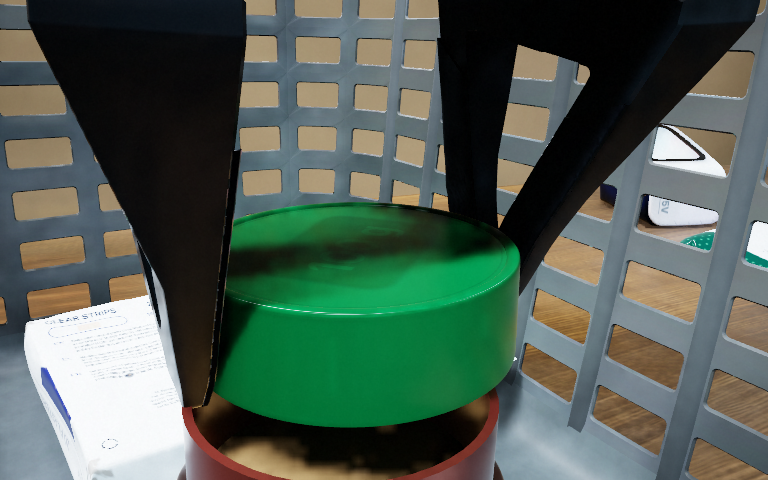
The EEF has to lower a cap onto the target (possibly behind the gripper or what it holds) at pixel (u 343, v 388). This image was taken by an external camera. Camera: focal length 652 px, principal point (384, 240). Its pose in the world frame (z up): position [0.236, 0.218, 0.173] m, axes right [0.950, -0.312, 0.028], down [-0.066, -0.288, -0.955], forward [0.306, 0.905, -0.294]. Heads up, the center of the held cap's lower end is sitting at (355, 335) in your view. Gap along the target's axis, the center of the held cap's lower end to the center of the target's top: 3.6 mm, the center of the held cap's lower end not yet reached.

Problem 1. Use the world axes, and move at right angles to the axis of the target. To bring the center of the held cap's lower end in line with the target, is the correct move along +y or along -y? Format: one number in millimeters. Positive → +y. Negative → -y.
-14.9

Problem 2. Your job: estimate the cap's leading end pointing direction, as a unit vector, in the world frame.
[0.03, 0.02, -1.00]

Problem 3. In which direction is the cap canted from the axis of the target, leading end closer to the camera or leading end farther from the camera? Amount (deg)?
1° farther

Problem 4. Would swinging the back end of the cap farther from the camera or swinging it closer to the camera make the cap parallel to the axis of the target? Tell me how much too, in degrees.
1° farther

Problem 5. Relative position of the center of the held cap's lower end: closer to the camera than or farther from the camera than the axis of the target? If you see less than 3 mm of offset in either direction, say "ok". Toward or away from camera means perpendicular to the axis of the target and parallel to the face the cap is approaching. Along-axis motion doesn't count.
farther

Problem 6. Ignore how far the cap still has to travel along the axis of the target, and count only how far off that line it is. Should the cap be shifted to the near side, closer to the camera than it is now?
Yes

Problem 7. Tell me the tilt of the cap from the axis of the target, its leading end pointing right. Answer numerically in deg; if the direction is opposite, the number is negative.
1

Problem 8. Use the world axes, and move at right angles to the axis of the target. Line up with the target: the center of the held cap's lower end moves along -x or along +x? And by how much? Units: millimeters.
6.6 mm -x

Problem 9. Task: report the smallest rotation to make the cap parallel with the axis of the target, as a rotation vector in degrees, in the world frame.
[-1, 2, 0]

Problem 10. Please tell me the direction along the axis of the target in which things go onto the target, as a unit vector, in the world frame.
[0.00, 0.00, -1.00]
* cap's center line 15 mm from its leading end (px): (354, 269)
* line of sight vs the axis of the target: 60°
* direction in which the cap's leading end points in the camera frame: [-0.01, 0.95, 0.32]
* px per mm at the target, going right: 5.2
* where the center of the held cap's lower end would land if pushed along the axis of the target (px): (355, 350)
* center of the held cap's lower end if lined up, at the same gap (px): (343, 372)
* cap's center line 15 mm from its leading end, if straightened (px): (356, 268)
